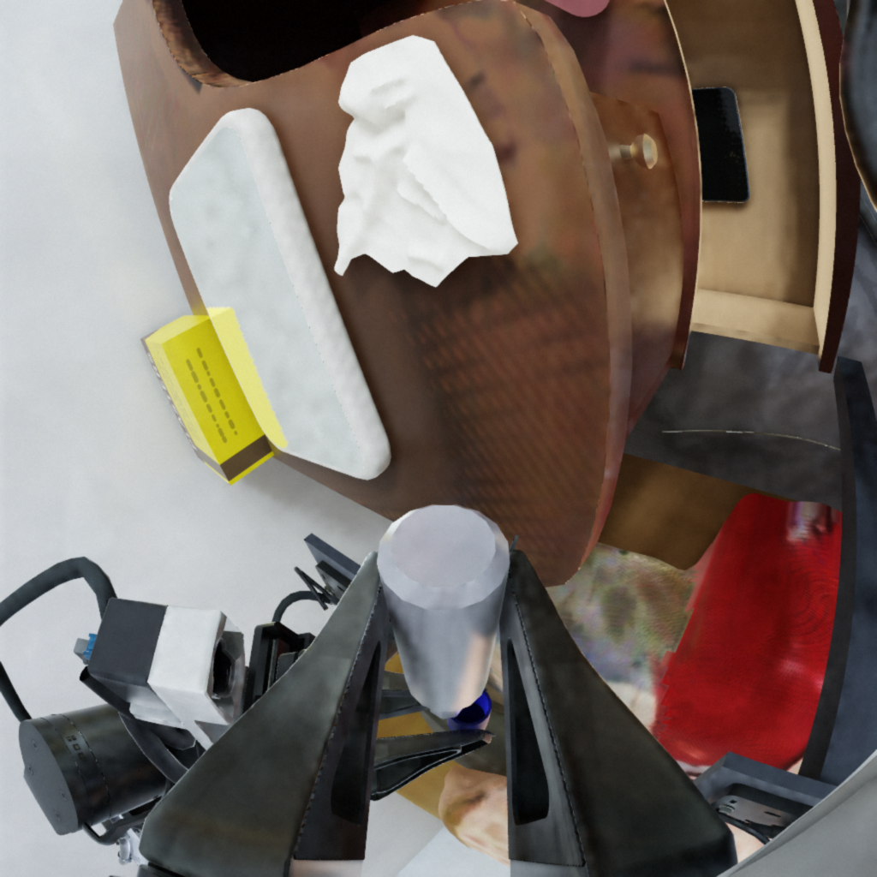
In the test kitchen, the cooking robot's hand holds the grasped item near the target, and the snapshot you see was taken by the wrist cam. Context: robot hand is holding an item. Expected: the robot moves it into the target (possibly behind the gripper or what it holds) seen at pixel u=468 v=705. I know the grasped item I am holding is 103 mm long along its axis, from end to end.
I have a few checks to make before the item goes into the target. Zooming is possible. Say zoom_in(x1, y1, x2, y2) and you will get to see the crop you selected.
zoom_in(360, 630, 530, 800)
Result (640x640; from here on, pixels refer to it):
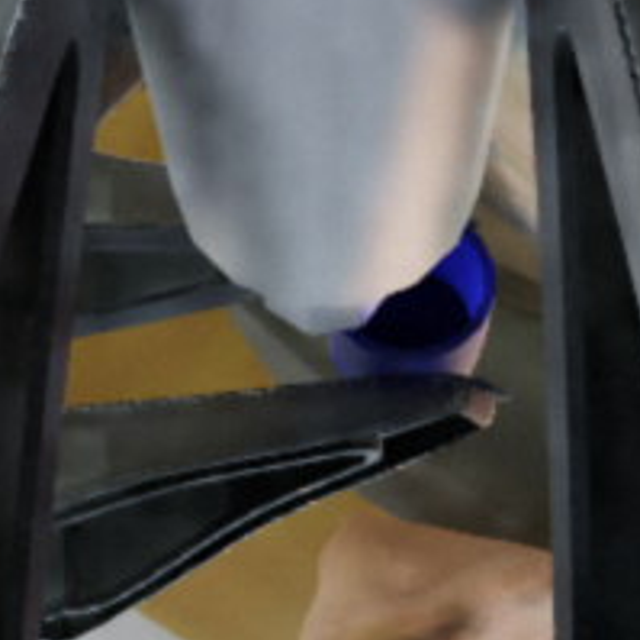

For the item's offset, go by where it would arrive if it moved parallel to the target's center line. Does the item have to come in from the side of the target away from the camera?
No

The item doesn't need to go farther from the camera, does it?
Yes, it does.
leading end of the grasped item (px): [324, 273]
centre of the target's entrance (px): [410, 282]
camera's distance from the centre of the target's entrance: 18.3 cm
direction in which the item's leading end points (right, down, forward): [0.02, 0.77, 0.63]
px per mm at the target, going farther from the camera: 8.8
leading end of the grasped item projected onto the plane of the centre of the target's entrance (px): [324, 288]
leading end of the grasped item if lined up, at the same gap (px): [411, 267]
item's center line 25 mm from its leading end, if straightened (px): [321, 193]
